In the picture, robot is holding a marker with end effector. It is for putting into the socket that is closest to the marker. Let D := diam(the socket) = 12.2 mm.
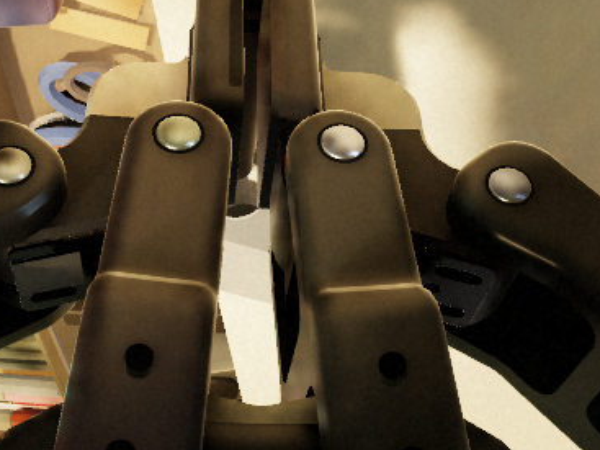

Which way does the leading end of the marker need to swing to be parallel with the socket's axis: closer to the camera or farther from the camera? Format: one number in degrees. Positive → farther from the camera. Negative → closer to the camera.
12
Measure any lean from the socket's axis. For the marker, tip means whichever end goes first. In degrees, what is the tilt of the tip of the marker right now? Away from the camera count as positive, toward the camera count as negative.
-12°
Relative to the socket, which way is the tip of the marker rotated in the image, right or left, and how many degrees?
Left, 10 degrees
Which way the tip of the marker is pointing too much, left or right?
It points too much to the left.
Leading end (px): [233, 186]
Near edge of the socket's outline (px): [241, 217]
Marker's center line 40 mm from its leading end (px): [247, 37]
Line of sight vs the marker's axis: 37°
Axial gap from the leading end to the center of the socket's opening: 2 mm
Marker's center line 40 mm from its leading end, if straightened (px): [212, 81]
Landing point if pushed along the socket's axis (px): [234, 190]
